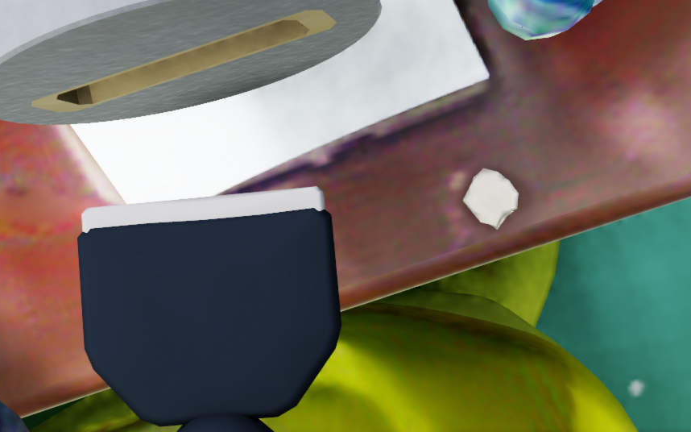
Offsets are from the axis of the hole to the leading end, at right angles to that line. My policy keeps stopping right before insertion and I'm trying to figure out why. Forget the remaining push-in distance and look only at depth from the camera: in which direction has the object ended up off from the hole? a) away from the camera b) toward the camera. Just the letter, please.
a

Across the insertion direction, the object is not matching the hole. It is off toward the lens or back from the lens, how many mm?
Back from the lens, 3 mm.

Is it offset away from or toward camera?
Away

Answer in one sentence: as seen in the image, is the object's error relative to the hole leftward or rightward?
Its error is leftward.

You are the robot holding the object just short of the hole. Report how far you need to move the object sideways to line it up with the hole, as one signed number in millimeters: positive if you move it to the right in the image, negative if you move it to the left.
+2 mm

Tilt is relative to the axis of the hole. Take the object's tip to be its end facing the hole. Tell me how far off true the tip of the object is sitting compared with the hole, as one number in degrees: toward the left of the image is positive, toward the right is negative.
-8.8°

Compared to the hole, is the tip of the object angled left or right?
Right.

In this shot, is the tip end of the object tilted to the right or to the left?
It's tilted to the right.
